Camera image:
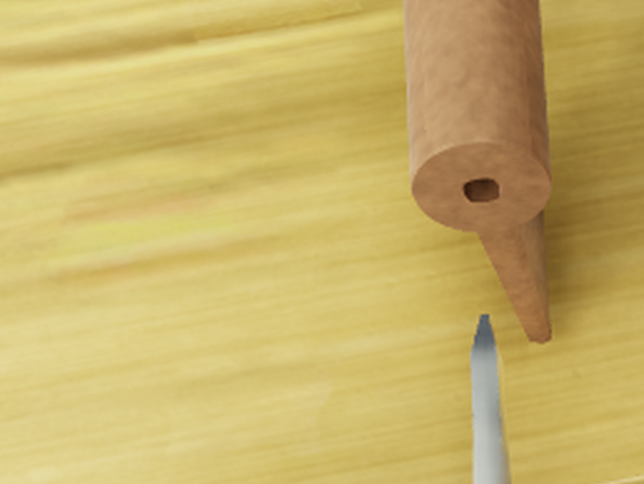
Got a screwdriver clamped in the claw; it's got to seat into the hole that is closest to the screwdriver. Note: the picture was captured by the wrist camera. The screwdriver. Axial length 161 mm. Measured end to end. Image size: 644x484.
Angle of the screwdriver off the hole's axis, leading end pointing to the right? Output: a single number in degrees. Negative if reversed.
0
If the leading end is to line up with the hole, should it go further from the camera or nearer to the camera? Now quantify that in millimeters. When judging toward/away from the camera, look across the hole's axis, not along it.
0.1 mm nearer
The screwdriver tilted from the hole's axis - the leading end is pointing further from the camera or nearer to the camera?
nearer
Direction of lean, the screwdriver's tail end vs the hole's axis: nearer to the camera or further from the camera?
further
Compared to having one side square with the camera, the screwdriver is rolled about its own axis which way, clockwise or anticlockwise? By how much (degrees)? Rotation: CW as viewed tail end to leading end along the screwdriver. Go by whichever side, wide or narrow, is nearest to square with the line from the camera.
Can't tell exactly from this view: somewhere between 8° anticlockwise and 36° anticlockwise. A closer look or another angle would help.
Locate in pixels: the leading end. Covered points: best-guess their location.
(484, 315)
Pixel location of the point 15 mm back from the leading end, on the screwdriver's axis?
(489, 415)
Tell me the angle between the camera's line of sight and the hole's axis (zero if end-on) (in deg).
54
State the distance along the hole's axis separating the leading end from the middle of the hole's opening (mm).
20.6
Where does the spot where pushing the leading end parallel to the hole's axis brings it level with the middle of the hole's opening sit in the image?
(478, 191)
